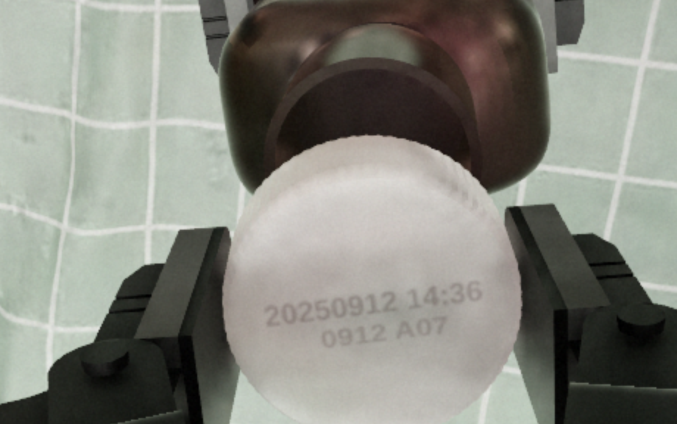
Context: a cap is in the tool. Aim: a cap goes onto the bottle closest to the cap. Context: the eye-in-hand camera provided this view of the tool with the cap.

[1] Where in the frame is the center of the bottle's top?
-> (372, 164)

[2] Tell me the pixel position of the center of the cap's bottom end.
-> (370, 268)

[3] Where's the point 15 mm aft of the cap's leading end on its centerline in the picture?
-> (373, 313)

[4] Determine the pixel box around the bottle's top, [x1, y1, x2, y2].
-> [263, 57, 481, 263]

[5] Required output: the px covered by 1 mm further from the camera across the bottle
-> 6.0

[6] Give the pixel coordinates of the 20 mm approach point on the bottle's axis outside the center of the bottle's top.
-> (363, 211)

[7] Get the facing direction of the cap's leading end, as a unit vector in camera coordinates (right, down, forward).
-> [-0.03, -0.32, 0.95]

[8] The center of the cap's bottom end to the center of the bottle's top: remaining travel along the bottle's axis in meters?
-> 0.0143 m

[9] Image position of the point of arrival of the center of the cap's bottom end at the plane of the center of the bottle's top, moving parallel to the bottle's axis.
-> (375, 230)

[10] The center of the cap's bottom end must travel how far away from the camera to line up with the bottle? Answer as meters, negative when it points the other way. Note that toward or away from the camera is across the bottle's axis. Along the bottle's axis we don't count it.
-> -0.0111

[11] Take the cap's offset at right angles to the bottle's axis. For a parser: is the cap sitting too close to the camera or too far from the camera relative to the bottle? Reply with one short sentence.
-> It is too far from the camera.

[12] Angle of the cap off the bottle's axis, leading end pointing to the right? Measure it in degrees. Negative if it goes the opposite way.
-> -5

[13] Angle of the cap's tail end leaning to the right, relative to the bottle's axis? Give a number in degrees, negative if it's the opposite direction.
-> 5

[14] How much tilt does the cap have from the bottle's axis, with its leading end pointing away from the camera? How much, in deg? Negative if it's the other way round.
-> 2
